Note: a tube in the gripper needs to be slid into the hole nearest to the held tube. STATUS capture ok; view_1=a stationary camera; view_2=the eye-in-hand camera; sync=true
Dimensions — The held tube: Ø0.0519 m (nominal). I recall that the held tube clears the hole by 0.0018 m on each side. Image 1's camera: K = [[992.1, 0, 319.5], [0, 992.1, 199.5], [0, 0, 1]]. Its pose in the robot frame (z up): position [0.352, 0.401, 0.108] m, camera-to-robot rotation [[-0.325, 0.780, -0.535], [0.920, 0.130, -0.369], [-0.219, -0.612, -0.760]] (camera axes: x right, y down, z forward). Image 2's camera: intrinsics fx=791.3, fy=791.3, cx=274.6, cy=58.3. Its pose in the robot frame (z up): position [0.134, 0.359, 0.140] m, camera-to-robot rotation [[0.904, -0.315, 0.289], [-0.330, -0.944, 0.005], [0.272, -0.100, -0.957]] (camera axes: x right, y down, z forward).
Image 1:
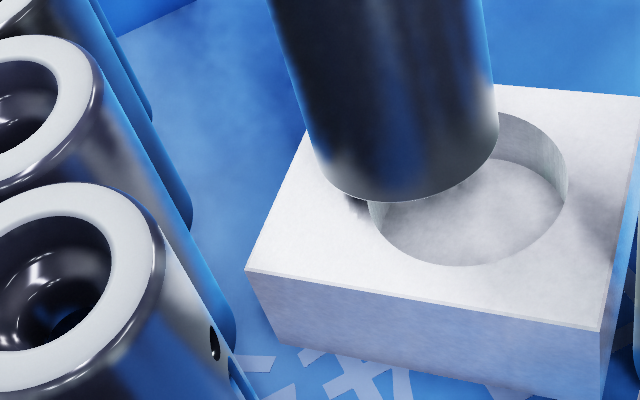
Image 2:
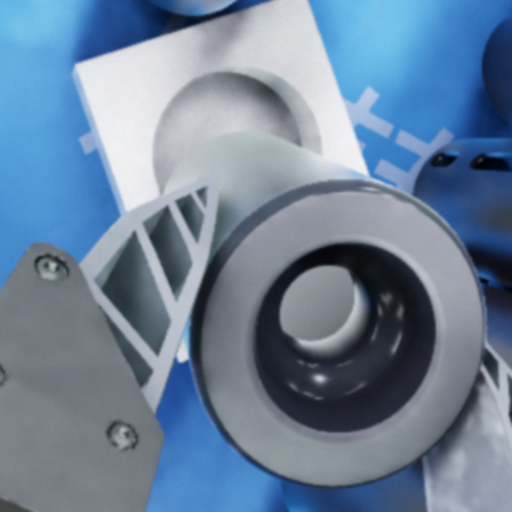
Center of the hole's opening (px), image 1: (465, 183)
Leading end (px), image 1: (406, 138)
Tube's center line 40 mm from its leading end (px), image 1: (379, 22)
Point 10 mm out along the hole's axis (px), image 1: (461, 160)
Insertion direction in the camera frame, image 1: [0.22, 0.61, 0.76]
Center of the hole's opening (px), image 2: (239, 152)
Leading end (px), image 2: (244, 216)
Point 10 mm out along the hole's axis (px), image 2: (247, 153)
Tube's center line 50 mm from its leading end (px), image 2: (276, 253)
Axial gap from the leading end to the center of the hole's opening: 8 mm
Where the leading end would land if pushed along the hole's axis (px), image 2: (238, 213)
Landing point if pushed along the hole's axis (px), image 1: (411, 157)

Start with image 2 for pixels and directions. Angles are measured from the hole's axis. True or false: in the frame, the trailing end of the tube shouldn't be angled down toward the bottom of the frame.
True

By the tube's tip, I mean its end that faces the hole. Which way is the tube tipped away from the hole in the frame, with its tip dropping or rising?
rising

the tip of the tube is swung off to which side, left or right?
right

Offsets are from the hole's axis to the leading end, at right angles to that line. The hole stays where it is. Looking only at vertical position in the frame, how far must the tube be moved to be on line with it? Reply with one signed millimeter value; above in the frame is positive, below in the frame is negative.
+19 mm

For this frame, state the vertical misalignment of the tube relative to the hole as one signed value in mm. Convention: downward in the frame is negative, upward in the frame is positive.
-19 mm

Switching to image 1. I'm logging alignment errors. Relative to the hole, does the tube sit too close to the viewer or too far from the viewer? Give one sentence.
It sits too far from the viewer.

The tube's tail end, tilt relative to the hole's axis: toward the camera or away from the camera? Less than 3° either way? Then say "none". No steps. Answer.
Away
